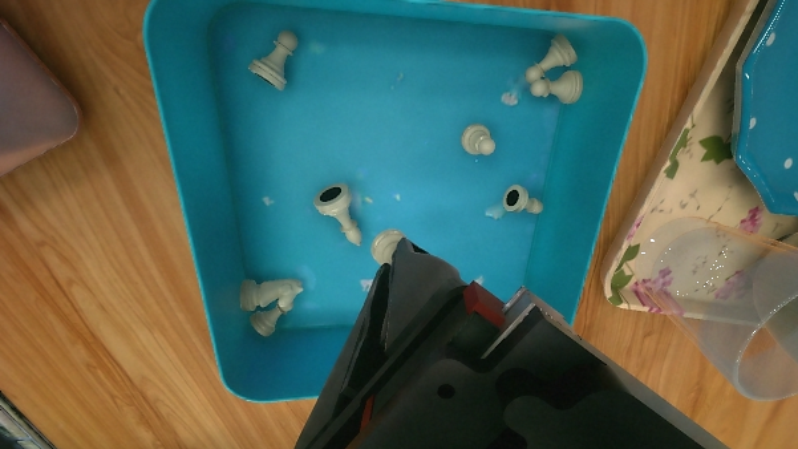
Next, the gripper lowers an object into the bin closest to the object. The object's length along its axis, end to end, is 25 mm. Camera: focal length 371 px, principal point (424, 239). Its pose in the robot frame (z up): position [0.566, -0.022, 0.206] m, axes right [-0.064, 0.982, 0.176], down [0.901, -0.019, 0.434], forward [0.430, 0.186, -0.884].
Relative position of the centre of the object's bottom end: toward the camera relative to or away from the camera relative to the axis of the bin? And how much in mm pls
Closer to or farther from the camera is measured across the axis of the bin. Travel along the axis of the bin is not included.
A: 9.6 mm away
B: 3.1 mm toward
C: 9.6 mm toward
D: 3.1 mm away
B
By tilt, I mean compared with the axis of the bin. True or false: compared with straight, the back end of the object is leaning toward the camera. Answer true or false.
false
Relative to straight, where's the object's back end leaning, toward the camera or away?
It's leaning away from the camera.
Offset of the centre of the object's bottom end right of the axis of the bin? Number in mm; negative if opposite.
-11.4
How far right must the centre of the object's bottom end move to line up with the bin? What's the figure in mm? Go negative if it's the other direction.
11.4
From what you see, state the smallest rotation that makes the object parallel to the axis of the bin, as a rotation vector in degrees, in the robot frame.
[17, -3, 0]
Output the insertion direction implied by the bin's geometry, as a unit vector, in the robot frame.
[0.00, 0.00, -1.00]
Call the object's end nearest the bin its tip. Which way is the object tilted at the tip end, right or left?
Left
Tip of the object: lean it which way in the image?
Right
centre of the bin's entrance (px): (414, 240)
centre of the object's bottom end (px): (388, 245)
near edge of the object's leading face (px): (384, 229)
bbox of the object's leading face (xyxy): [370, 228, 406, 262]
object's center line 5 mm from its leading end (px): (393, 251)
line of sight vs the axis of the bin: 28°
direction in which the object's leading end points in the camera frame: [-0.46, -0.46, 0.76]
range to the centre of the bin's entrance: 16.4 cm
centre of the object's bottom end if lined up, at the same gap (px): (416, 244)
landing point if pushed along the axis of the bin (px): (387, 241)
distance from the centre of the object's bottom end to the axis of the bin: 11.8 mm
